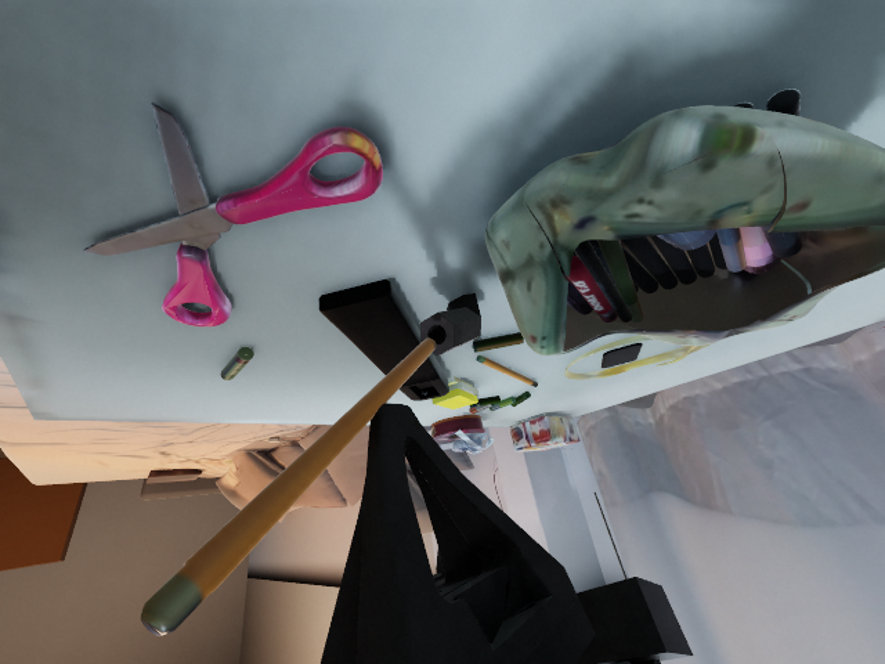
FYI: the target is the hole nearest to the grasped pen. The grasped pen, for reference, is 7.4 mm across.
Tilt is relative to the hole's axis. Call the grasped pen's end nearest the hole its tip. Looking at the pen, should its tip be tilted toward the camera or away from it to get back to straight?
toward
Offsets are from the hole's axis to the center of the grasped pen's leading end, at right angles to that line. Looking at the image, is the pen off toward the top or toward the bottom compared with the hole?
It's off toward the bottom of the image.
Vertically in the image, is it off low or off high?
Low
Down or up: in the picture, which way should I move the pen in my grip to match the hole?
up
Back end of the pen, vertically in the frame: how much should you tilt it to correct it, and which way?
12°, up
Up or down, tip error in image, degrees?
Up 12°
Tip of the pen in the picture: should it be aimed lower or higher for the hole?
lower
